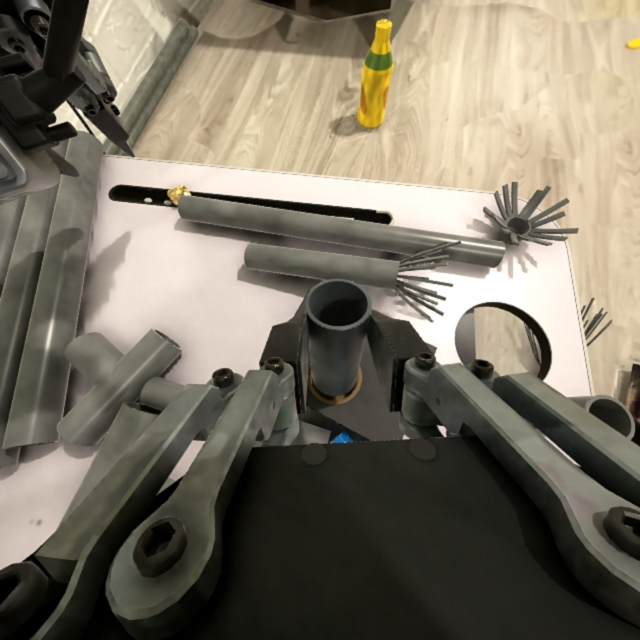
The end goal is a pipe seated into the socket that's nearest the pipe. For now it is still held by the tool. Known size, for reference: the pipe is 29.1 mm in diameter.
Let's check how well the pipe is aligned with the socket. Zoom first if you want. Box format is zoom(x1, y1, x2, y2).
zoom(230, 250, 400, 420)
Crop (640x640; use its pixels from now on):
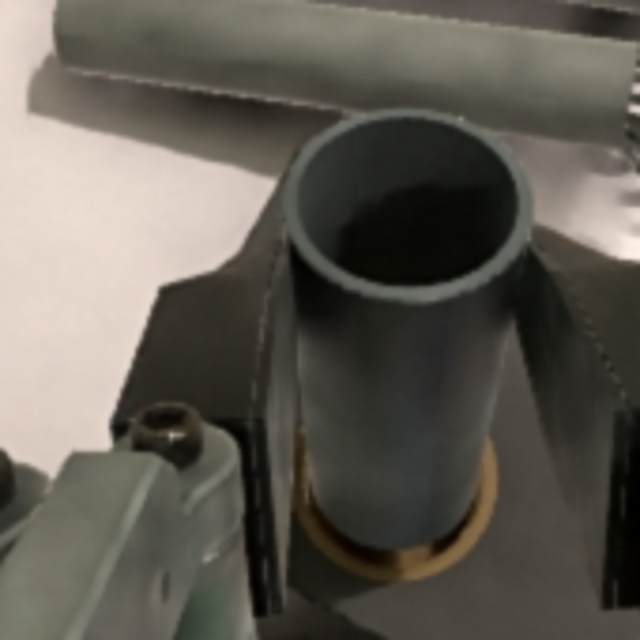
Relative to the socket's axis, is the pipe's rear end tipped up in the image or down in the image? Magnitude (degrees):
up, 17°
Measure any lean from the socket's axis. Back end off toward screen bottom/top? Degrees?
Toward screen top, 17°
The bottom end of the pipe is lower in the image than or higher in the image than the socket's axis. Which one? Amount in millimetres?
0 mm
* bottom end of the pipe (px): [393, 468]
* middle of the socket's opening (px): [393, 473]
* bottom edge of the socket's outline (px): [394, 567]
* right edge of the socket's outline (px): [484, 472]
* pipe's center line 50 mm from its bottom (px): [401, 308]
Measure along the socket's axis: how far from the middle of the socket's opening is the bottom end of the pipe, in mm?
Unclear from nearly end-on: roughly 0 to 19 mm. A look from the side would settle it.
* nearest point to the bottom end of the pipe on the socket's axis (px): [394, 466]
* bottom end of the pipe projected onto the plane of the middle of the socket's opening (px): [392, 474]
